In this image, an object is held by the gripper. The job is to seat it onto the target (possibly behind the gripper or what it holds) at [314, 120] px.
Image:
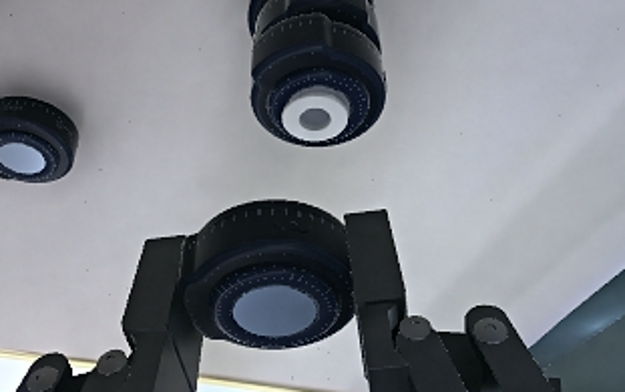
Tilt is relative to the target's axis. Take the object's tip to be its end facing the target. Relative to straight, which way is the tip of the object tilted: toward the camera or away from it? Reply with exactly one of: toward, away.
away

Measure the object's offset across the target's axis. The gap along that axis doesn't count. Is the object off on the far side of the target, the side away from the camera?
No

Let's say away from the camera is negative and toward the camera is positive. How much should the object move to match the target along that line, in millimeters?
-2.9 mm

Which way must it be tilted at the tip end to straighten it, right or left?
right

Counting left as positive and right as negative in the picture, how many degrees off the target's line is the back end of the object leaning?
-2°

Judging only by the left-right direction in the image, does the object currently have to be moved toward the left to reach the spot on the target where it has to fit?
No

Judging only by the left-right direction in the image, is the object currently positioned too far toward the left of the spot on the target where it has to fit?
Yes

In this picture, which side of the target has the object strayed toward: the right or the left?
It has strayed toward the left.
